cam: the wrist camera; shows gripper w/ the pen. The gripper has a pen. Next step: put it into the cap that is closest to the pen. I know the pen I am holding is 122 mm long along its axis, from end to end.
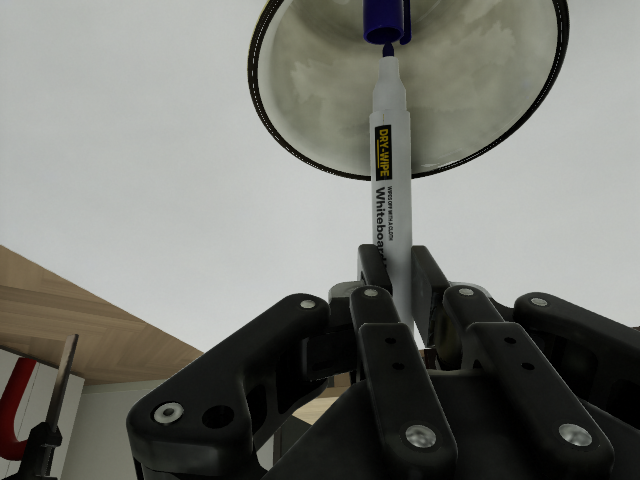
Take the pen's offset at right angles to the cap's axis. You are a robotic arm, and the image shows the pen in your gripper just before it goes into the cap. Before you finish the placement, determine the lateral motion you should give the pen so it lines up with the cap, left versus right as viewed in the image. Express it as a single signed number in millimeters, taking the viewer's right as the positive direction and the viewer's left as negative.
-1.6 mm
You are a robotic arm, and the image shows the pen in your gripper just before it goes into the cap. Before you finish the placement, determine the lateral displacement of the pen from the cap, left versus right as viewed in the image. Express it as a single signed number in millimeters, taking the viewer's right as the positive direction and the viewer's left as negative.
+1.6 mm
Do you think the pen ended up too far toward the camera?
Yes
